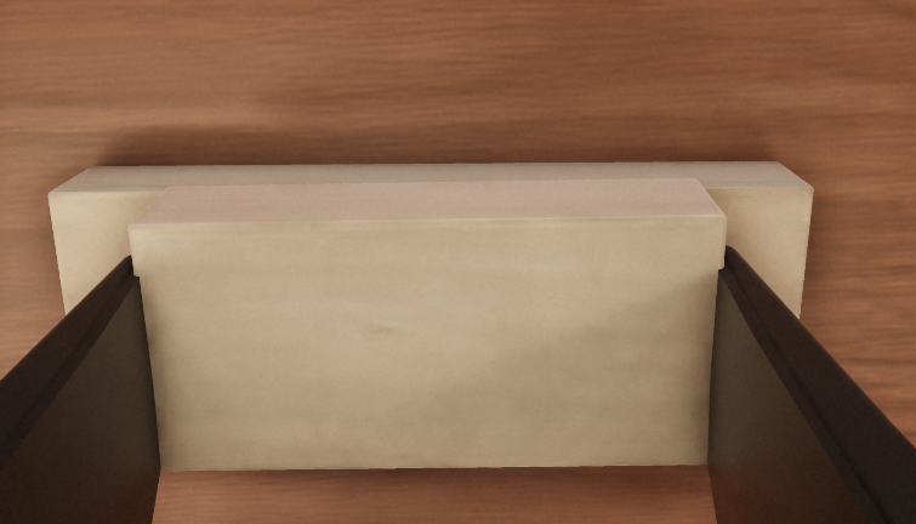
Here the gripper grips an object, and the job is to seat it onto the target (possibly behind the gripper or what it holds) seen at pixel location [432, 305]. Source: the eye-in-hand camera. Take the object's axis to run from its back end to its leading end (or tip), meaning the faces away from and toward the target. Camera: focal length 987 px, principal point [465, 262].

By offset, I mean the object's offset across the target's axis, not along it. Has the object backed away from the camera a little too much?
No
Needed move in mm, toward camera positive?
-2 mm
